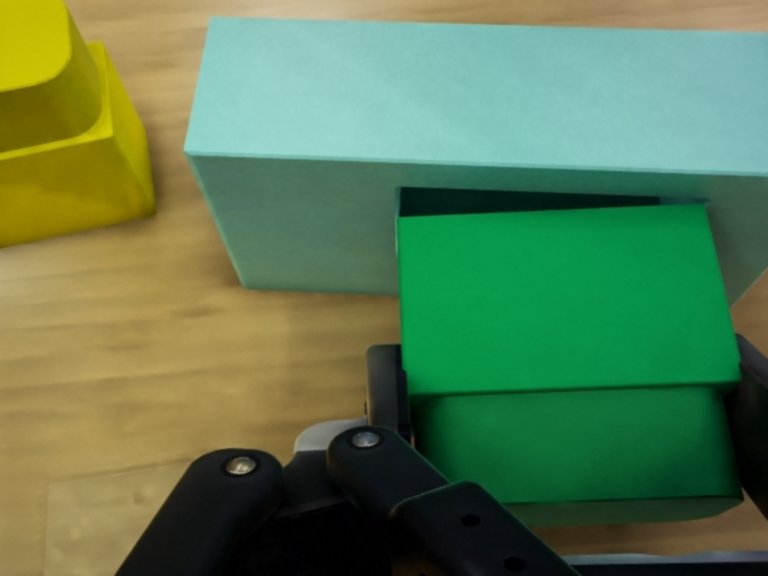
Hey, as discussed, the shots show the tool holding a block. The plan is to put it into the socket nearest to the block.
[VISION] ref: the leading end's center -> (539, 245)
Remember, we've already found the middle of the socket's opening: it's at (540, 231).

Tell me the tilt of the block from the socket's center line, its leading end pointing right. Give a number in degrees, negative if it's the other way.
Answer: -5

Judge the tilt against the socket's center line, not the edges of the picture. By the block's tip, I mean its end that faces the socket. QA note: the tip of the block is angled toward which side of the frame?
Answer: Left

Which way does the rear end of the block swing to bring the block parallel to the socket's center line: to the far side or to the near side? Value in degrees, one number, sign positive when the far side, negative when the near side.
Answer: -1

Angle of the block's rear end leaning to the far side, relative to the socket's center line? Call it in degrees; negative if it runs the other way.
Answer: +1

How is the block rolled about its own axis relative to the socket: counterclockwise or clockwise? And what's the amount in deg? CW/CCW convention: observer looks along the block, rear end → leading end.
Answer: 1 degree counterclockwise

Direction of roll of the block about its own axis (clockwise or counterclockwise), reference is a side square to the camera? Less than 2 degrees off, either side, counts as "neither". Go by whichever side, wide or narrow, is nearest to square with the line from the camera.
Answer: Clockwise

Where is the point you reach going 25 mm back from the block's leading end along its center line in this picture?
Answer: (553, 351)

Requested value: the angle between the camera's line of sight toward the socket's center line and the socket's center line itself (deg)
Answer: 61

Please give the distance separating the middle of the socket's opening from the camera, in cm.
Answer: 18.3 cm

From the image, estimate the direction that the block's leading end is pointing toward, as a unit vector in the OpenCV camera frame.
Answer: [-0.03, -0.91, 0.42]

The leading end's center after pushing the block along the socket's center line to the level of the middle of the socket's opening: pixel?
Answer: (539, 231)

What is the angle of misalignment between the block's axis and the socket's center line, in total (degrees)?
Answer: 5
